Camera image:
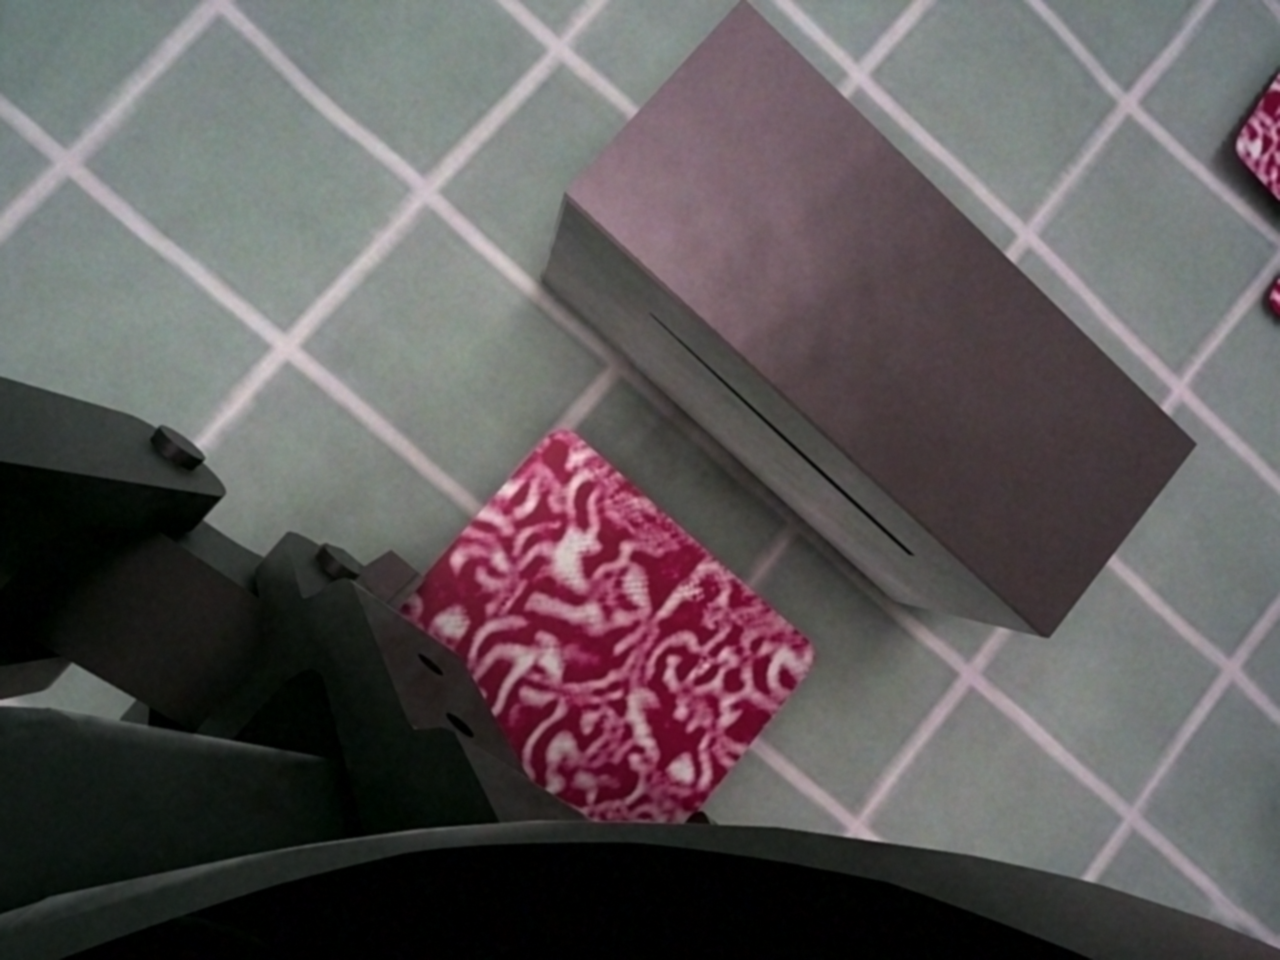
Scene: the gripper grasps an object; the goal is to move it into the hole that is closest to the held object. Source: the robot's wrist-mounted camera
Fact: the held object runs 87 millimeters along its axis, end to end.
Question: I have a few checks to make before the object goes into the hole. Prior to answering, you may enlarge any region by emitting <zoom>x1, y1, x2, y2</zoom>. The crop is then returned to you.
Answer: <zoom>410, 240, 1010, 840</zoom>
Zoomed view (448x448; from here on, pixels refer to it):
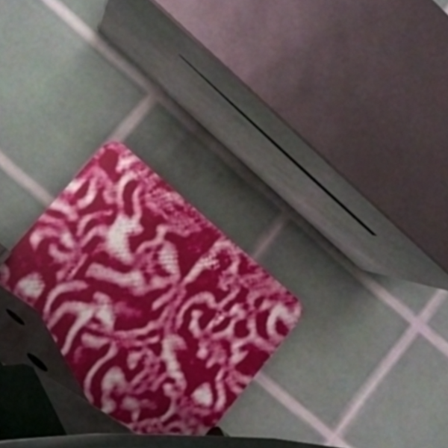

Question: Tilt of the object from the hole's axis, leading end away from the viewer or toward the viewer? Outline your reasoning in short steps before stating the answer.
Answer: If it were straight, the object would be seen about 83° from end-on
It's seen about 81° from end-on
Its back end leans 83 - 81 = 2° toward the viewer, so its leading end points away from the viewer
Answer: Away

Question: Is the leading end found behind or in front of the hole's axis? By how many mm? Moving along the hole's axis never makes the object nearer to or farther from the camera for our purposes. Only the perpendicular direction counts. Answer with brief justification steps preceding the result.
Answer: Leading end at [212, 223], hole at [278, 147]
Gap along the axis ≈ 21.5 mm
Pushed straight in, it lands at [275, 147]
Its miss has a component of 2.0 px away from the viewer
Scale that way ≈ 1.2 px/mm
Offset = 2.0 / 1.2 = 1.7 mm
Answer: Behind, 1.7 mm

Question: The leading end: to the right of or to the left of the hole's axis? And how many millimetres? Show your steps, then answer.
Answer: Leading end at [212, 223], hole at [278, 147]
Gap along the axis ≈ 21.5 mm
Pushed straight in, it lands at [275, 147]
Its miss has a component of 1.9 px to the left
Scale that way ≈ 4.66 px/mm
Offset = 1.9 / 4.66 = 0.4 mm
Answer: Left, 0.4 mm
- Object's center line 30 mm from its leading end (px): [120, 334]
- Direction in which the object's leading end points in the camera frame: [0.64, -0.75, 0.16]
